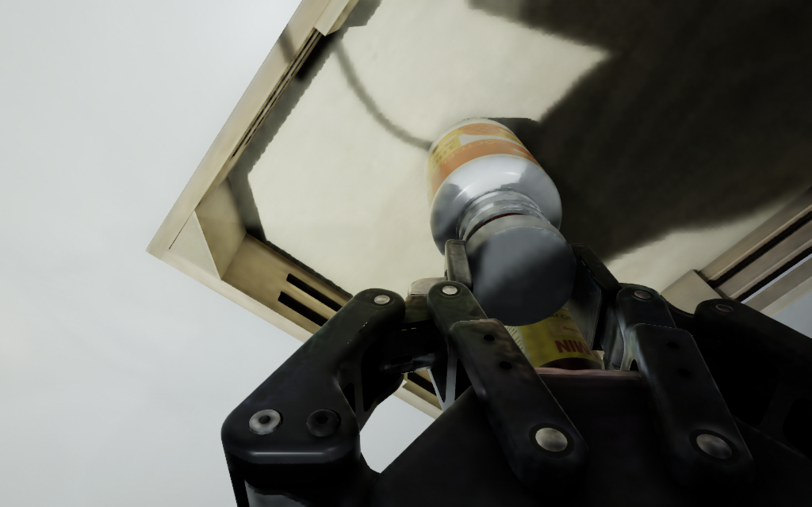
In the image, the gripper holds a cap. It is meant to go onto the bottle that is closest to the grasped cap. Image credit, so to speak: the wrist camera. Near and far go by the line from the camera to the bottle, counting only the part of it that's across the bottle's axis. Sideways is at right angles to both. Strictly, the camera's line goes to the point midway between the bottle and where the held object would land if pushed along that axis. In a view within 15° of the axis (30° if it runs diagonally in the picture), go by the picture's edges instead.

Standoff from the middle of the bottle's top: 8 mm

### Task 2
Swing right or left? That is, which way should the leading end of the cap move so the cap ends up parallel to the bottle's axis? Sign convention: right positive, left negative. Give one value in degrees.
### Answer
-0.2

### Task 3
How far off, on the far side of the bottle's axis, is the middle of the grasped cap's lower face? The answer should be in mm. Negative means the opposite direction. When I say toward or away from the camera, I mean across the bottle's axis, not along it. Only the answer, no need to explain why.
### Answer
2

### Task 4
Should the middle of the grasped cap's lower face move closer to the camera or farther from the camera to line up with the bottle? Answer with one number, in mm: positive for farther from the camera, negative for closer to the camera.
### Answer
-2
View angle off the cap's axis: 30.1°
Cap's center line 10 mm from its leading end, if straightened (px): [519, 279]
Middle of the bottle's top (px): [508, 250]
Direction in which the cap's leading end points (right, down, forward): [0.02, -0.44, 0.90]
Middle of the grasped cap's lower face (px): [513, 265]

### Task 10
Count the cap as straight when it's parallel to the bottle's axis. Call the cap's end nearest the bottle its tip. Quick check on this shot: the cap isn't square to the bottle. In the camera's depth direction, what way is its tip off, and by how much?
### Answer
Away from the camera, 3.1°

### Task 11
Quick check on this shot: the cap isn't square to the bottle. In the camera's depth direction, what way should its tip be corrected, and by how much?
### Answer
Toward the camera, 3.1°
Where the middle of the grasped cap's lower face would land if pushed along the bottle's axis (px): [509, 254]
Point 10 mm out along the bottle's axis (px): [513, 263]
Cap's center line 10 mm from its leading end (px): [519, 278]
